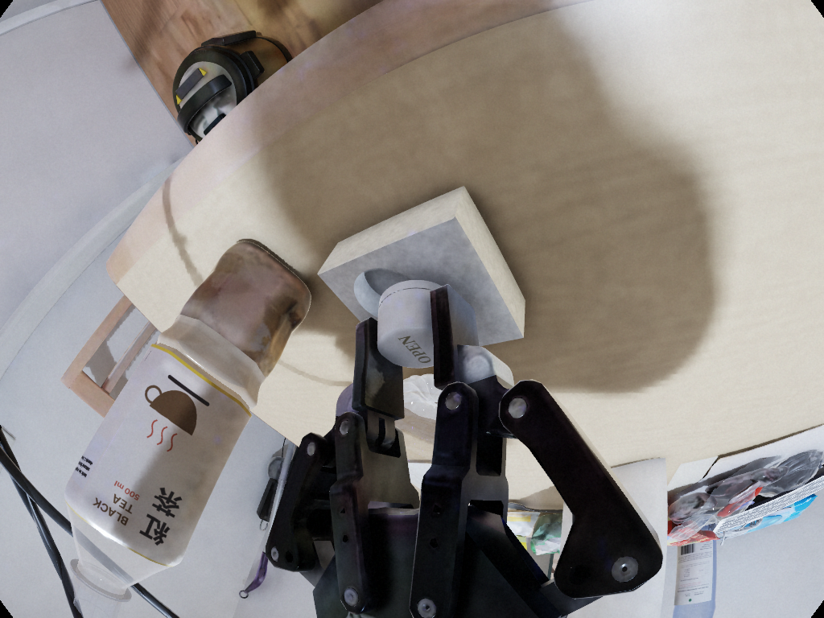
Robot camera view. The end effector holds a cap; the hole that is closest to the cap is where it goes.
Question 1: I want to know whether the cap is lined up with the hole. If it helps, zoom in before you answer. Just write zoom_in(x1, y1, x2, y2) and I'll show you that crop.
zoom_in(290, 220, 530, 460)
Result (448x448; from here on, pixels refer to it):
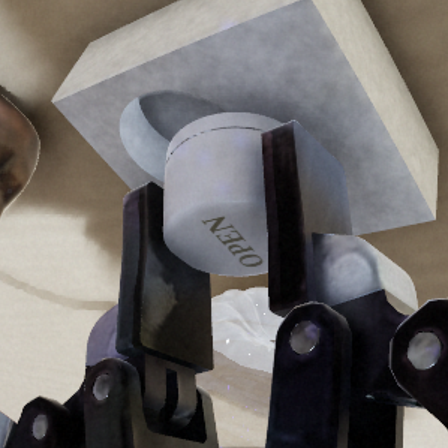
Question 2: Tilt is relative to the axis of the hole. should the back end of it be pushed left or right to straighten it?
left
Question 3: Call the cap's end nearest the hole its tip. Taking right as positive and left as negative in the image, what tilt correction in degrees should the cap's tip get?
14°
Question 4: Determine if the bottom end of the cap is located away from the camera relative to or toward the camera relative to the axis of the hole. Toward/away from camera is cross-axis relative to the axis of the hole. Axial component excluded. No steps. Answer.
toward
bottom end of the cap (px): (237, 160)
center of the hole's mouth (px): (183, 144)
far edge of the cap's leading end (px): (219, 199)
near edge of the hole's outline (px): (199, 96)
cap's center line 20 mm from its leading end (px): (235, 238)
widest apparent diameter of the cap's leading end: 140 px
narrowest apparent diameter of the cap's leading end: 88 px
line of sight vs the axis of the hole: 48°
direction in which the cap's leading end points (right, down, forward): [0.03, -0.79, 0.62]
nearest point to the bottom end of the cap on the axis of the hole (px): (178, 156)
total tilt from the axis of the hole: 14°
